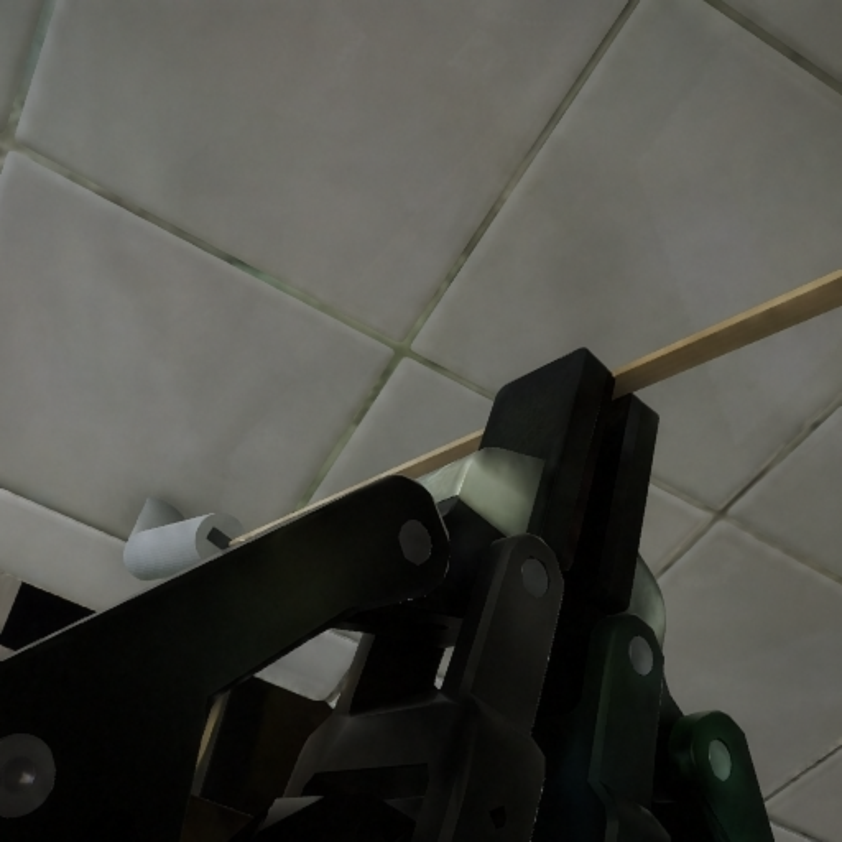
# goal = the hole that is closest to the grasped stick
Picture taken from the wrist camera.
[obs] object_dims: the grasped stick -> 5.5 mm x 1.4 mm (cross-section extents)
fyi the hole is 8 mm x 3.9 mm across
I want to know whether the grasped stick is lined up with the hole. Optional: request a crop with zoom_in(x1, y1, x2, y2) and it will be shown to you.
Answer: zoom_in(170, 460, 340, 630)
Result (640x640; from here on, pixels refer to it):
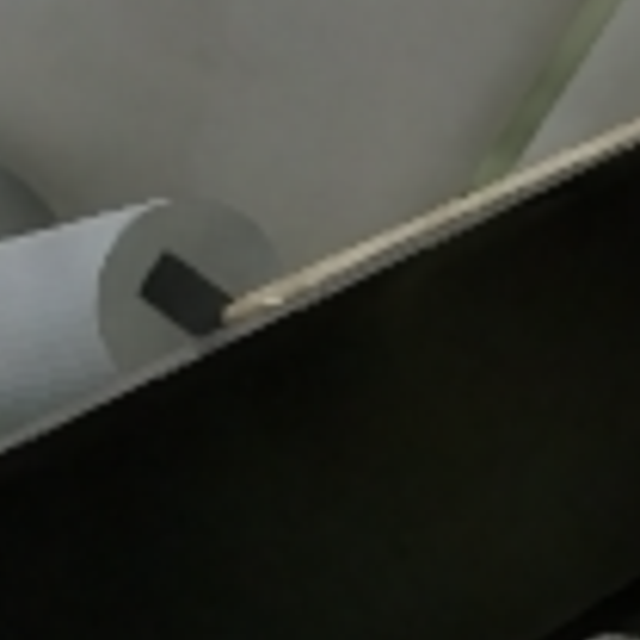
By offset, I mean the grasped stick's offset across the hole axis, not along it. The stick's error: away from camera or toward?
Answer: Away from the camera.
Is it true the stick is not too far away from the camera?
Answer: No
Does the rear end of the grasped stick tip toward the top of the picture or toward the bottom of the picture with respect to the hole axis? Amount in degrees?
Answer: Hard to tell from this view: probably between 15° up and 26° down. A closer look or another angle would help.
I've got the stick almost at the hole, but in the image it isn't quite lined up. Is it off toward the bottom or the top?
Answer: bottom
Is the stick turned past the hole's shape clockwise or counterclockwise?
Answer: counterclockwise
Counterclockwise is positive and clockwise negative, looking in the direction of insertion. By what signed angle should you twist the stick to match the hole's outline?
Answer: -14°
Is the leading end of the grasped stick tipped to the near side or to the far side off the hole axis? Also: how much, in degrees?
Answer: Hard to tell from this view: somewhere between 30° to the near side and 10° to the far side. I'd look again from closer, or from another side.
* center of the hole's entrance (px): (194, 303)
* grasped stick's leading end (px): (259, 326)
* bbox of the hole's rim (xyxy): [135, 247, 252, 359]
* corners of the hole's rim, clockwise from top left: (164, 247), (252, 313), (224, 359), (135, 294)
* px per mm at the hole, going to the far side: 13.3
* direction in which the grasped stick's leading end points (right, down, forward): [-0.62, 0.30, 0.72]
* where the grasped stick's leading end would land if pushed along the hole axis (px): (237, 330)
